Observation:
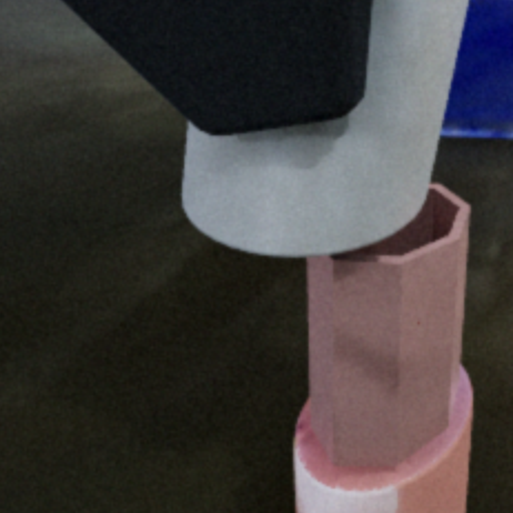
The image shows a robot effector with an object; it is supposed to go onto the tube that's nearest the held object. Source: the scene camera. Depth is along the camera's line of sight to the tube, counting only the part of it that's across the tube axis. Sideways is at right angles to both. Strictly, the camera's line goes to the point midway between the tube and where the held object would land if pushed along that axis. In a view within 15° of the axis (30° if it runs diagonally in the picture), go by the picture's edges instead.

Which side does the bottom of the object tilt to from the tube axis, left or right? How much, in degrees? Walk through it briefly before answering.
Bottom at (316, 189)
10 mm back along its center line: (328, 116)
If it were straight, that would be at (315, 113)
The difference has a component of 13.0 px right
At about 9.56 px/mm, that's 13.0 / 9.56 = 1.4 mm
Its rear end leans asin(1.4 / 10) = 8° that way, so its bottom points left
So: left, 8 deg
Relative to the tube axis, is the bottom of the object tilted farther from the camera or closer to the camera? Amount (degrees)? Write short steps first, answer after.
Bottom at (316, 189)
10 mm back along its center line: (328, 116)
If it were straight, that would be at (315, 113)
The difference has a component of 2.3 px closer to the camera
At about 3.23 px/mm, that's 2.3 / 3.23 = 0.7 mm
Its rear end leans asin(0.7 / 10) = 4° that way, so its bottom points farther from the camera
So: farther, 4 deg
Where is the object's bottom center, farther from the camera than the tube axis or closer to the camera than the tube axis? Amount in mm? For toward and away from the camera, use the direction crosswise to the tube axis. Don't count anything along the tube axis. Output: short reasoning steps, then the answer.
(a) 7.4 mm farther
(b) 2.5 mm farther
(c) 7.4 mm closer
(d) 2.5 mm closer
Bottom at (316, 189), tube at (394, 217)
Gap along the axis ≈ 6.9 mm
Pushed straight on, it lands at (317, 238)
Its miss has a component of 10.8 px closer to the camera
Scale that way ≈ 4.27 px/mm
Offset = 10.8 / 4.27 = 2.5 mm
So: d
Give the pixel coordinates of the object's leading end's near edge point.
(306, 260)
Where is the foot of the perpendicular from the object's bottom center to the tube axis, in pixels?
(395, 171)
